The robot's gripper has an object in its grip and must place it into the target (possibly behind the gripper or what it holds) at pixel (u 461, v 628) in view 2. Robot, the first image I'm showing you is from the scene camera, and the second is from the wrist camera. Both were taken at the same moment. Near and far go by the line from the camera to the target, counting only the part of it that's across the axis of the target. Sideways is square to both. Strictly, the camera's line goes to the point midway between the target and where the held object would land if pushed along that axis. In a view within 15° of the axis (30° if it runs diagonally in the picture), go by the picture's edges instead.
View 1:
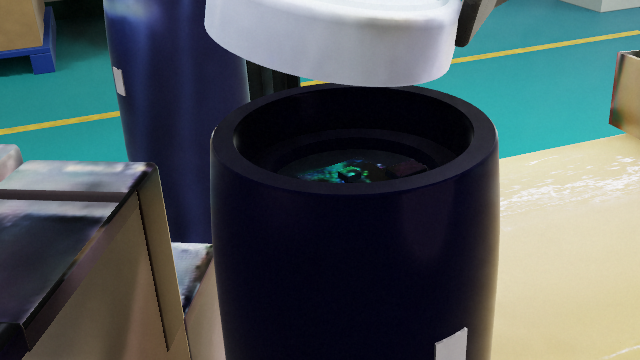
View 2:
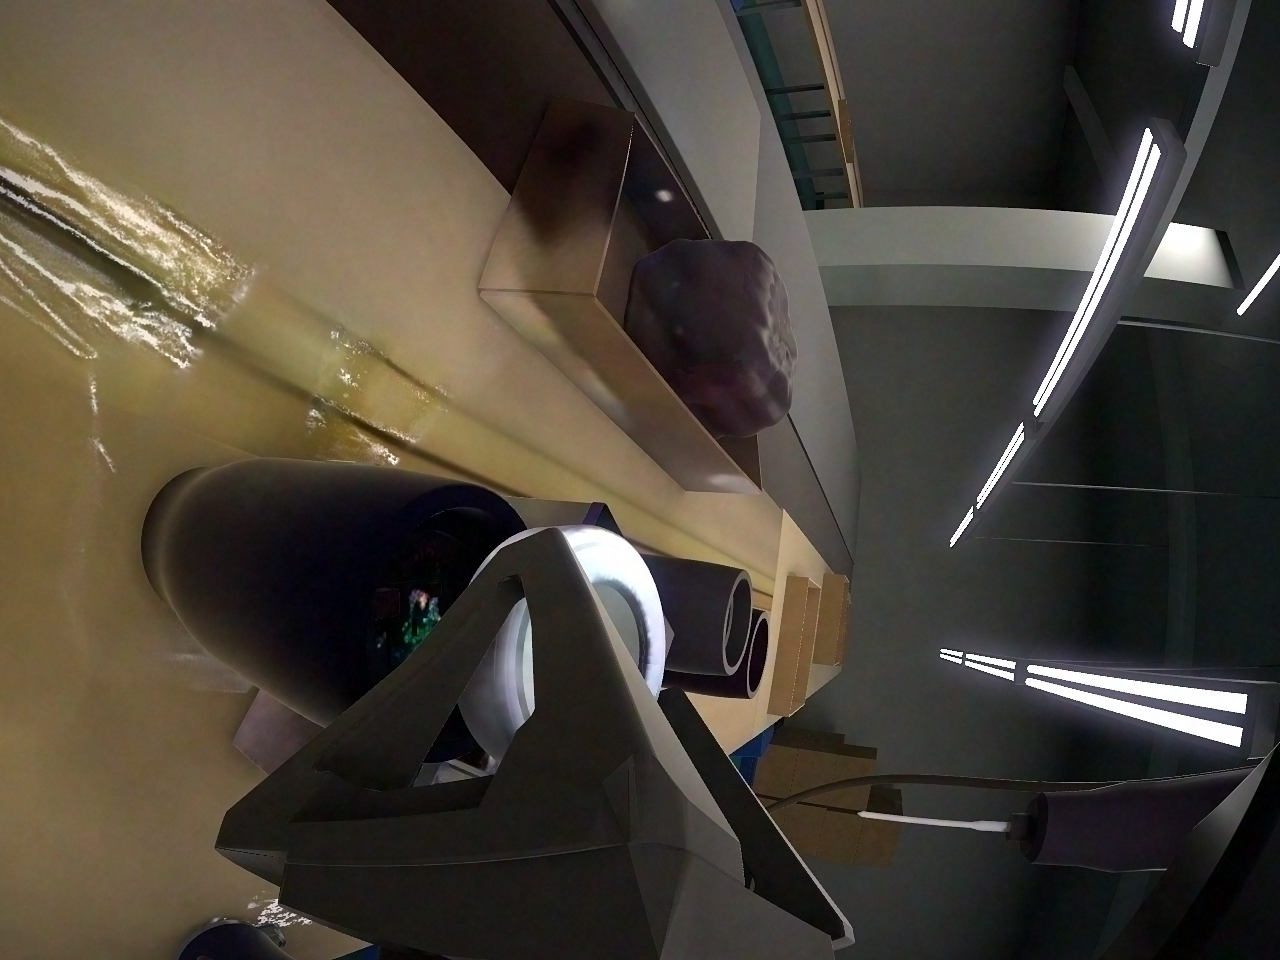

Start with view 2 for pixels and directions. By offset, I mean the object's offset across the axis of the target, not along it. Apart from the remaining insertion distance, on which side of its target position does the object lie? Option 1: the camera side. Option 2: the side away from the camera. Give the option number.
2
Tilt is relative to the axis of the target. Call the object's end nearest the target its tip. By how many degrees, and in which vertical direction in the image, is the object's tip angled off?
4.7° down
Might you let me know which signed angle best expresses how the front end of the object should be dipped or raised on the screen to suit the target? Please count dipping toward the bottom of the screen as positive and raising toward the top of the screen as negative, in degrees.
-4.7°
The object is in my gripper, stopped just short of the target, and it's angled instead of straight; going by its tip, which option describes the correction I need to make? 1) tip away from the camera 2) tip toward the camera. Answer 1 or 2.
2
